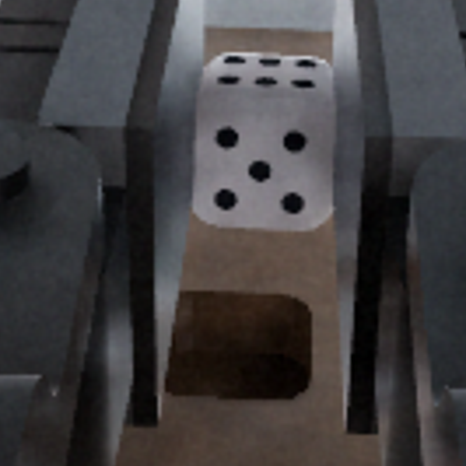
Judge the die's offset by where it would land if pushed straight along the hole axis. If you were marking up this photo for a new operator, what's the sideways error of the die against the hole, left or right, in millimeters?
Right, 3 mm
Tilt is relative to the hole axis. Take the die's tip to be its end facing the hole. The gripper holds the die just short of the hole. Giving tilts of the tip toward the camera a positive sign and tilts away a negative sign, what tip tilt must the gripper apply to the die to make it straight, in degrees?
-9°
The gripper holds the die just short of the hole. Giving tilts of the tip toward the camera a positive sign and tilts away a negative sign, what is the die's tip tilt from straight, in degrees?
+9°
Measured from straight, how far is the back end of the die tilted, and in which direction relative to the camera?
9°, away from the camera
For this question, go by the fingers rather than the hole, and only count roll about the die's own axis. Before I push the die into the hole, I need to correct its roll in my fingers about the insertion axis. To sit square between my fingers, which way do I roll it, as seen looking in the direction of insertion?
Counterclockwise
